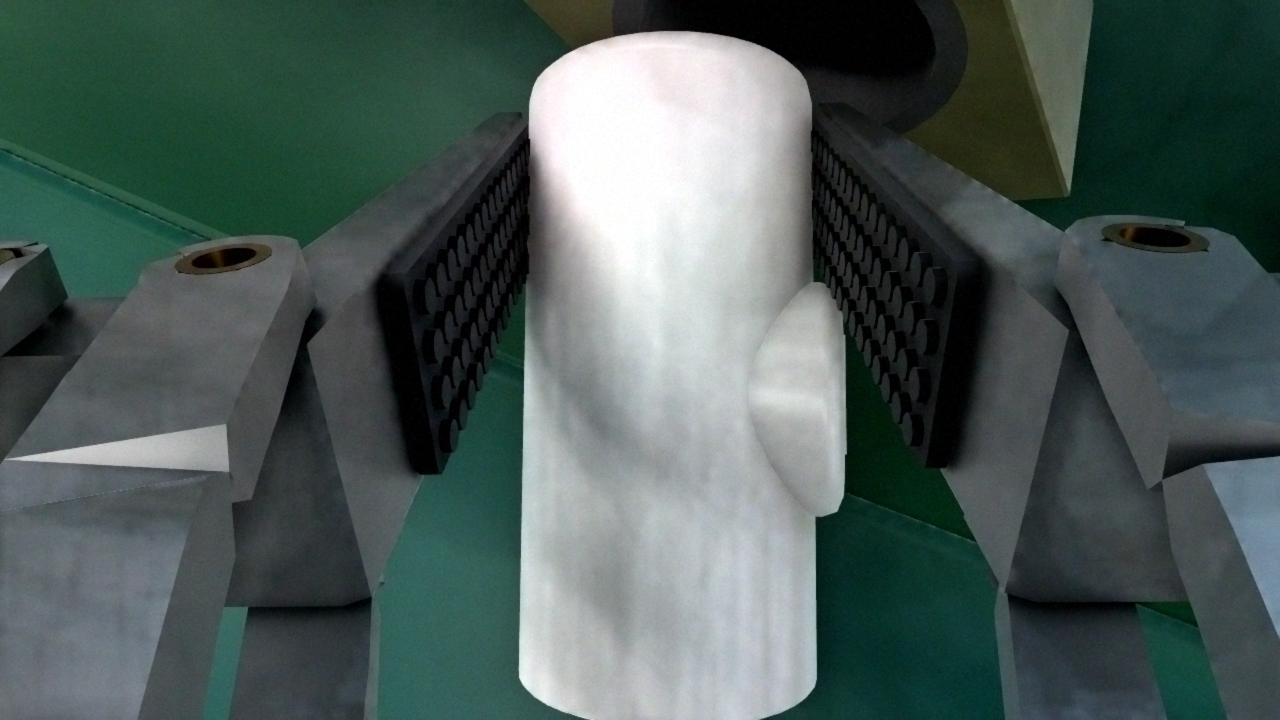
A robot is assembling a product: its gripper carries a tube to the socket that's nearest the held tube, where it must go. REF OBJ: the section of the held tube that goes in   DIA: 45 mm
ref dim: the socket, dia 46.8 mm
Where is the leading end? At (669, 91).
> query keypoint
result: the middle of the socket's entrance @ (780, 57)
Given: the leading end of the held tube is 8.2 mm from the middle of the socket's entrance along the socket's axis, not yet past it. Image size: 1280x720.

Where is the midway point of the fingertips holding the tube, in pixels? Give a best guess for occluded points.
(669, 174)

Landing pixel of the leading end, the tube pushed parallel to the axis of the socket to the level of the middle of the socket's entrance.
(680, 48)

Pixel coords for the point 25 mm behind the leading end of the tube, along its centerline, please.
(668, 243)

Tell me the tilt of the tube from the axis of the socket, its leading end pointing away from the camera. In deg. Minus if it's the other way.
-9

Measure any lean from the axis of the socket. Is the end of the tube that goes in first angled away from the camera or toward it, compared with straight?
toward

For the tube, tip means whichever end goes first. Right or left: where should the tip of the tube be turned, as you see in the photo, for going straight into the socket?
right

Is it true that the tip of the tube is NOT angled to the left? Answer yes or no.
no

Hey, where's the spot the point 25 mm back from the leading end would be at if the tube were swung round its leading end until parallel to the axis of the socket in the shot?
(632, 230)

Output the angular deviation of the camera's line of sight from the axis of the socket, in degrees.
54°

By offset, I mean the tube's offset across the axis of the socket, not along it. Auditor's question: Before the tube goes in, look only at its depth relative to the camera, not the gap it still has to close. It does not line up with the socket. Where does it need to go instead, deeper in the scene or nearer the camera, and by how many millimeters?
Nearer the camera, 3.7 mm
